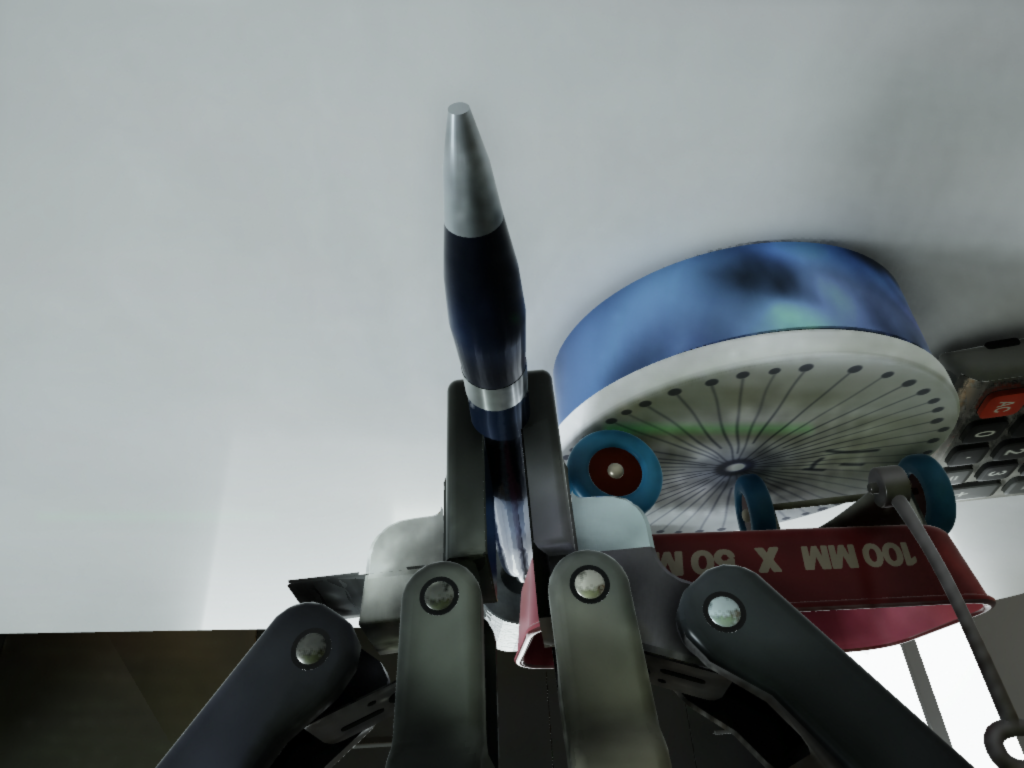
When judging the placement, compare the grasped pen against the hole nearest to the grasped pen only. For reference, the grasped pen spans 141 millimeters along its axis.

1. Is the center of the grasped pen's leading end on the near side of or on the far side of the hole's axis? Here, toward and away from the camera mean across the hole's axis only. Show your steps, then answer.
Leading end at (523, 576), hole at (520, 572)
Gap along the axis ≈ 6.3 mm
Pushed straight in, it lands at (520, 583)
Its miss has a component of 10.1 px to the near side
Scale that way ≈ 3.45 px/mm
Offset = 10.1 / 3.45 = 2.9 mm
So: Near side

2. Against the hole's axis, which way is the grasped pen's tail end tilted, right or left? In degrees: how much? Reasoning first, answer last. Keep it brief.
Leading end at (523, 576)
50 mm back along its center line: (511, 493)
If it were straight, that would be at (545, 507)
The difference has a component of 36.3 px left
At about 4.64 px/mm, that's 36.3 / 4.64 = 7.8 mm
Its tail end leans asin(7.8 / 50) = 9° that way, so its leading end points right
So: 9° left

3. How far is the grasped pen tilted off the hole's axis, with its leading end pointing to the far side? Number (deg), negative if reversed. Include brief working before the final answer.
Leading end at (523, 576)
50 mm back along its center line: (511, 493)
If it were straight, that would be at (545, 507)
The difference has a component of 3.3 px to the far side
At about 4.29 px/mm, that's 3.3 / 4.29 = 0.8 mm
Its tail end leans asin(0.8 / 50) = 1° that way, so its leading end points to the near side
So: -1

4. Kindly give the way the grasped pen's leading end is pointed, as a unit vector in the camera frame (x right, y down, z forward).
[0.06, 0.59, 0.80]
